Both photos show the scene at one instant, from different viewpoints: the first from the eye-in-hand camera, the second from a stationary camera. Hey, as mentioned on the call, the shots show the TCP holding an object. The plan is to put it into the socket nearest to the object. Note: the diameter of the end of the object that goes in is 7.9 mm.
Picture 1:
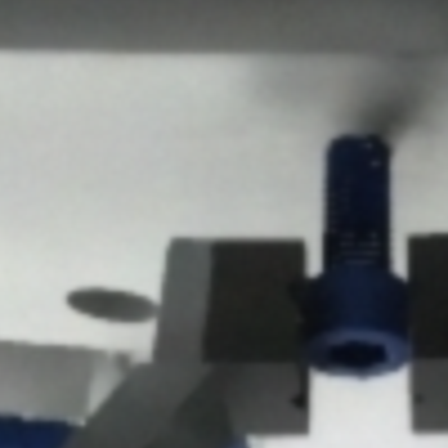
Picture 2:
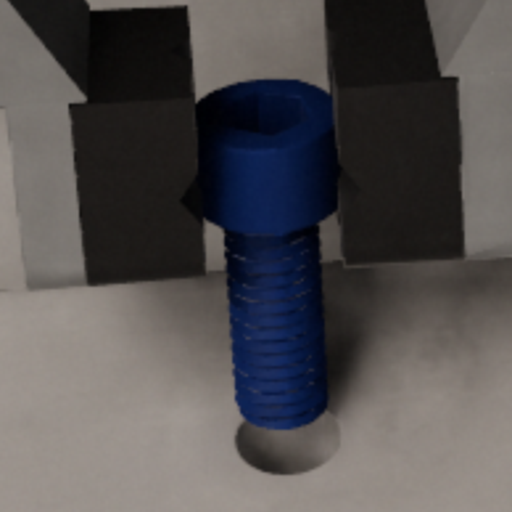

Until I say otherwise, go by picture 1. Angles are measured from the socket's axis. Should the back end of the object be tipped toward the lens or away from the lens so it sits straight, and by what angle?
Away from the lens, 9°

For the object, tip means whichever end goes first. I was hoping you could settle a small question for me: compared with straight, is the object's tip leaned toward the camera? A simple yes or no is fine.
No

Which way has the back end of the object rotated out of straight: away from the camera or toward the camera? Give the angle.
Toward the camera, 9°

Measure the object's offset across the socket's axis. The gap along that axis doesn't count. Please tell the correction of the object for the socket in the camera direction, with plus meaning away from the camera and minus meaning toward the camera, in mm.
+2.5 mm

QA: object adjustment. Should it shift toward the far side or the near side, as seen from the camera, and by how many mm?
Far side, 2.5 mm
